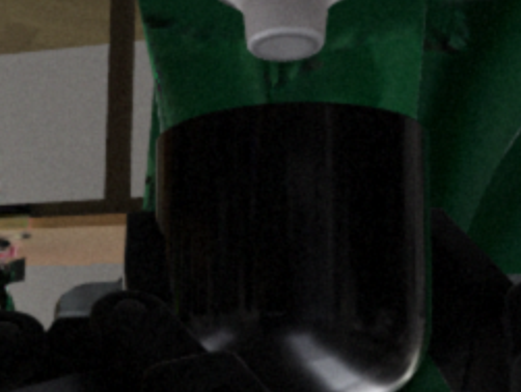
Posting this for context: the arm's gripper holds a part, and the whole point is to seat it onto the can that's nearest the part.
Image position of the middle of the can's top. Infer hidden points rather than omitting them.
(285, 48)
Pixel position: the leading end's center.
(288, 144)
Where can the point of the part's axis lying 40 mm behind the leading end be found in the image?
(290, 344)
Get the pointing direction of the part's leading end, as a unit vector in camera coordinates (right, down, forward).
[0.02, -0.99, 0.15]
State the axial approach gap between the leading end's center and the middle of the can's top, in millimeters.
20.0 mm
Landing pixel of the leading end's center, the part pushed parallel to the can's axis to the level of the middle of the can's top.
(287, 50)
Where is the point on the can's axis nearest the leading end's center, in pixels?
(285, 142)
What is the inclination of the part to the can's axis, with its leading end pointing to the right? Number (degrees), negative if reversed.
0
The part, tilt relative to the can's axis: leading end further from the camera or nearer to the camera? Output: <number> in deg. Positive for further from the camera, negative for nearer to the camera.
0
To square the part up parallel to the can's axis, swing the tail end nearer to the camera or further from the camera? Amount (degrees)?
0 degrees
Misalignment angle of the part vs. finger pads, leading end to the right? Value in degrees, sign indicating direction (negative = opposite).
2
